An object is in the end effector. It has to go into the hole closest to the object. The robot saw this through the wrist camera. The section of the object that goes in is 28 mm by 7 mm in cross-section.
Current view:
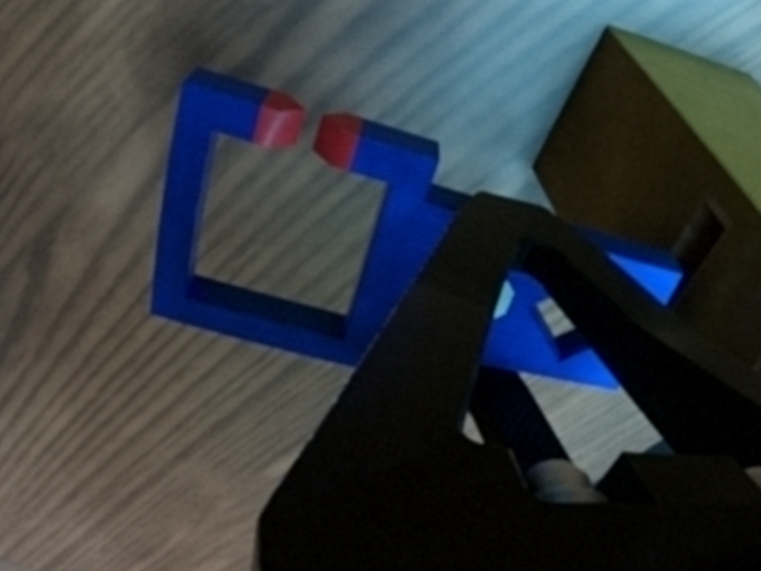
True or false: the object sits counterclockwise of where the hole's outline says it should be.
True.

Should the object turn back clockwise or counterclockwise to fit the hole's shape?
clockwise

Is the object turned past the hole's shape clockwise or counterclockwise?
counterclockwise

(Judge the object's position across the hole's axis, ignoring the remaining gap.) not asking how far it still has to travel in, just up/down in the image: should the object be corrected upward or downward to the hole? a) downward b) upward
b

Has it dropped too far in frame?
Yes

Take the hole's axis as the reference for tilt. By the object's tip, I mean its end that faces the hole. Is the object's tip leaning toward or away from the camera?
It's leaning toward the camera.

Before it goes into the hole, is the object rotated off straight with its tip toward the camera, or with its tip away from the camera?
It's rotated with its tip toward the camera.

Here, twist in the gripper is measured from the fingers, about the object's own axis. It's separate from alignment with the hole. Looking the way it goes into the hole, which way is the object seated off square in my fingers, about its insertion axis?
Counterclockwise

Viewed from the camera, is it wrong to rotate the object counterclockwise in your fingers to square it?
Yes

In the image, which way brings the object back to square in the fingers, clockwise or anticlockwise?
clockwise

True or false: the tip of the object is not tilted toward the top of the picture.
True
